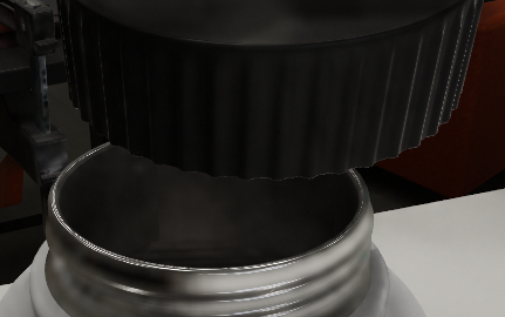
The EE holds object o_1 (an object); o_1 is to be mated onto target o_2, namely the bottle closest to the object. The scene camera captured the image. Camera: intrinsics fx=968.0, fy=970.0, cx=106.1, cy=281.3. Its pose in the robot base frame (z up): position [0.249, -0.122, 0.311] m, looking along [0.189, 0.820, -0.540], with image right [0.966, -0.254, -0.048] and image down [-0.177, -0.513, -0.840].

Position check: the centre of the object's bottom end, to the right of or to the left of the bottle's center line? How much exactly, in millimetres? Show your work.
Lower end at [259, 74], bottle at [206, 187]
Gap along the axis ≈ 17.8 mm
Pushed straight on, it lands at [256, 165]
Its miss has a component of 49.4 px to the right
Scale that way ≈ 5.49 px/mm
Offset = 49.4 / 5.49 = 9.0 mm
Final answer: Right, 9.0 mm
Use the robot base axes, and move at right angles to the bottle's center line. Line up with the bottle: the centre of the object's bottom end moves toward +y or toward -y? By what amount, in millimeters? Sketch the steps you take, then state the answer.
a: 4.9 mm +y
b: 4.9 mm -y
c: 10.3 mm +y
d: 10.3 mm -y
Move to the right ≈ -9.0 mm, along [0.93, -0.37, 0.00]
Move further from the camera ≈ -8.9 mm, along [0.37, 0.93, 0.00]
y: -9.0 × -0.37 + -8.9 × 0.93 = -4.9 mm
Final answer: b
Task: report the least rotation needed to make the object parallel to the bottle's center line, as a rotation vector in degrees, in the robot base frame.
[-6, 2, 0]
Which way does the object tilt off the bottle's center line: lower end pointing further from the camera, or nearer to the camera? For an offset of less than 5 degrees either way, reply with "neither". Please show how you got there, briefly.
Lower end at [259, 74]
10 mm back along its center line: [262, 21]
If it were straight, that would be at [262, 18]
The difference has a component of 2.2 px nearer to the camera
At about 1.86 px/mm, that's 2.2 / 1.86 = 1.2 mm
Its top leans asin(1.2 / 10) = 7° that way, so its lower end points further from the camera
Final answer: Further
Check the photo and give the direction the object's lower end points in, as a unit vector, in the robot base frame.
[0.04, 0.11, -0.99]
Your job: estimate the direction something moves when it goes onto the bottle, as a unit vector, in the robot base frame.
[0.00, 0.00, -1.00]
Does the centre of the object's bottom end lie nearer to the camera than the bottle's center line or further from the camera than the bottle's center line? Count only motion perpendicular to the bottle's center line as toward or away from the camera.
Further
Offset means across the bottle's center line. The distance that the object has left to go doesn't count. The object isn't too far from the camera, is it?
Yes, it is.
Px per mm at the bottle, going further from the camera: 2.6
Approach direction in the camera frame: [0.05, 0.84, 0.54]
